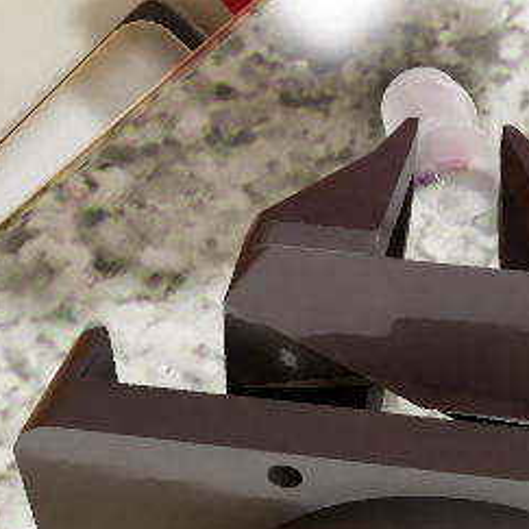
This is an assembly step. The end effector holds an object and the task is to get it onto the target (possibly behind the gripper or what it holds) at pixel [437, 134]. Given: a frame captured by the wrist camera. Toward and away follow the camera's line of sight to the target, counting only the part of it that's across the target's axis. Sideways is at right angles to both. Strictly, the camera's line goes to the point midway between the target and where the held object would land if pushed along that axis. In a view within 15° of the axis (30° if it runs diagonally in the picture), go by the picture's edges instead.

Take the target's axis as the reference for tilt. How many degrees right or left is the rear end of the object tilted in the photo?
25° left.
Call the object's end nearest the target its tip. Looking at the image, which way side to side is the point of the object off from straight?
Right
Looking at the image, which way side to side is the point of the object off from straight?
Right
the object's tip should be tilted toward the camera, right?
no
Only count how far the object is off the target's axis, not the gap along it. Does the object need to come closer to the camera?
No.
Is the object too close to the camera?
Yes.
